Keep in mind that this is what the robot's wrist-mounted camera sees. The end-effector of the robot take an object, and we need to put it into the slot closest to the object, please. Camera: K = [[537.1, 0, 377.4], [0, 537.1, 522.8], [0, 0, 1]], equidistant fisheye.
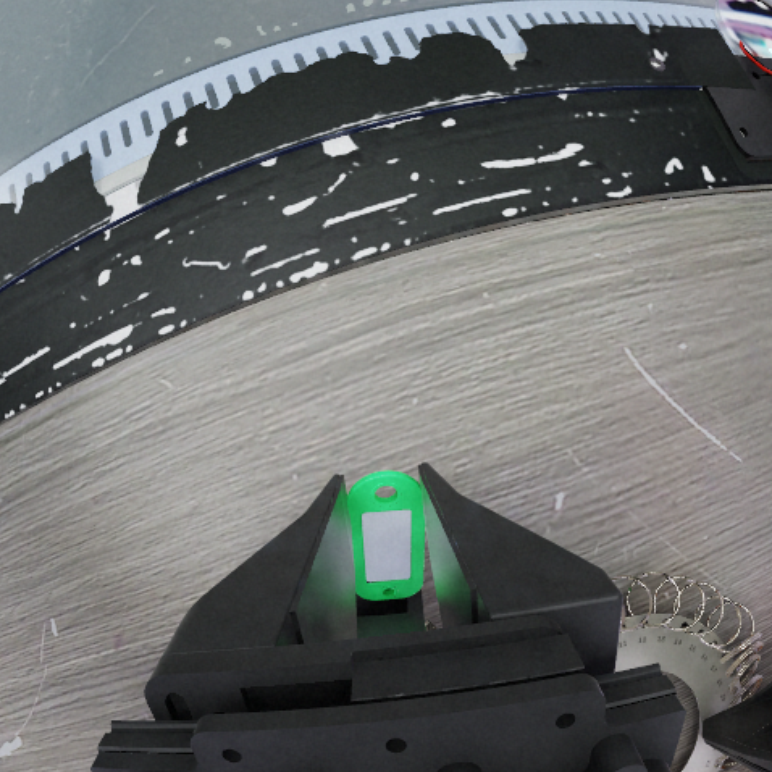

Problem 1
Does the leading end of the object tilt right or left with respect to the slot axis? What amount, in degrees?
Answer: Right, 1°

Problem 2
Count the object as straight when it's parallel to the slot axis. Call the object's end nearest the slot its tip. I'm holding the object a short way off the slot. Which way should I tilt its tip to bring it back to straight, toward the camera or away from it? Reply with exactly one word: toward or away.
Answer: away

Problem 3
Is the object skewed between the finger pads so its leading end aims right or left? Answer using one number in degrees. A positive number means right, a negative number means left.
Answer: -6

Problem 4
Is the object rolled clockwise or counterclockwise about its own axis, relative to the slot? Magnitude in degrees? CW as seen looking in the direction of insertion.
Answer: Counterclockwise, 3°

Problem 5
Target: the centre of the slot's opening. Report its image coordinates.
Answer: [368, 607]

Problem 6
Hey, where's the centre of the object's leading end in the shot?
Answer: [388, 597]

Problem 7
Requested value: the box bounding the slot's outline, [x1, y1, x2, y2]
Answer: [328, 597, 408, 616]

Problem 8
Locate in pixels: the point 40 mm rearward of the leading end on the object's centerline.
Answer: [385, 501]

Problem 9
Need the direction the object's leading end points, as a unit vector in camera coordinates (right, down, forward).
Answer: [0.03, 0.75, 0.66]

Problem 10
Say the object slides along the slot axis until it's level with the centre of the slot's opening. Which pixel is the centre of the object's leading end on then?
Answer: [389, 607]
